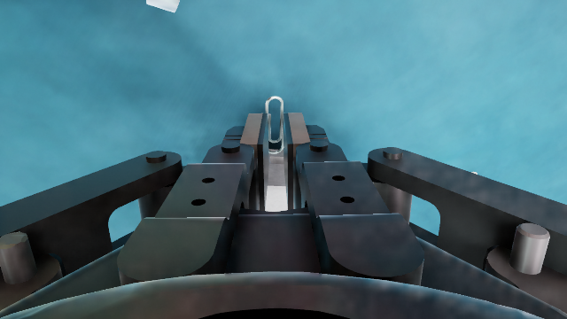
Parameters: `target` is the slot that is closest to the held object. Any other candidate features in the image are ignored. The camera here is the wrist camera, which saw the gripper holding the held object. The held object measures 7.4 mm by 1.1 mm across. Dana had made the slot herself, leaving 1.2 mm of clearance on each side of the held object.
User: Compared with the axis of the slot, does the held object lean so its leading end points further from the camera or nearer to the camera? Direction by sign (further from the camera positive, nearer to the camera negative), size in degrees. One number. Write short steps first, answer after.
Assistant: Leading end at (274, 153)
20 mm back along its center line: (275, 114)
If it were straight, that would be at (286, 120)
The difference has a component of 2.7 px further from the camera
At about 1.97 px/mm, that's 2.7 / 1.97 = 1.4 mm
Its tail end leans asin(1.4 / 20) = 4° that way, so its leading end points nearer to the camera
=> -4

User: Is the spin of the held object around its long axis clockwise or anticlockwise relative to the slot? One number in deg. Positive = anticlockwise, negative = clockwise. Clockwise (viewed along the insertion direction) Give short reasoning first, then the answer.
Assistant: Across its leading end, its midline runs from (266, 154) to (281, 153)
Matched to the slot, that would run from (266, 154) to (281, 153)
So it's rolled about 0°
=> 0

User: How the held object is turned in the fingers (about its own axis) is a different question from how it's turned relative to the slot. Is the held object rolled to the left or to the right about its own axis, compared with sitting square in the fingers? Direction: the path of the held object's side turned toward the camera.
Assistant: right

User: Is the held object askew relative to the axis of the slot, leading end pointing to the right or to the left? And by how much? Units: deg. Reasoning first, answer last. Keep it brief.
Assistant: Leading end at (274, 153)
20 mm back along its center line: (275, 114)
If it were straight, that would be at (286, 120)
The difference has a component of 12.7 px to the left
At about 2.77 px/mm, that's 12.7 / 2.77 = 4.6 mm
Its tail end leans asin(4.6 / 20) = 13° that way, so its leading end points to the right
=> right, 13°

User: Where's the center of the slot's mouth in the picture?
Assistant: (281, 160)

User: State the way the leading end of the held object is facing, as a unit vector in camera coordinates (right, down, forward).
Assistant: [-0.04, 0.71, 0.71]

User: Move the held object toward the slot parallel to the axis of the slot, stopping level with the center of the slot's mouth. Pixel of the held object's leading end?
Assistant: (272, 158)
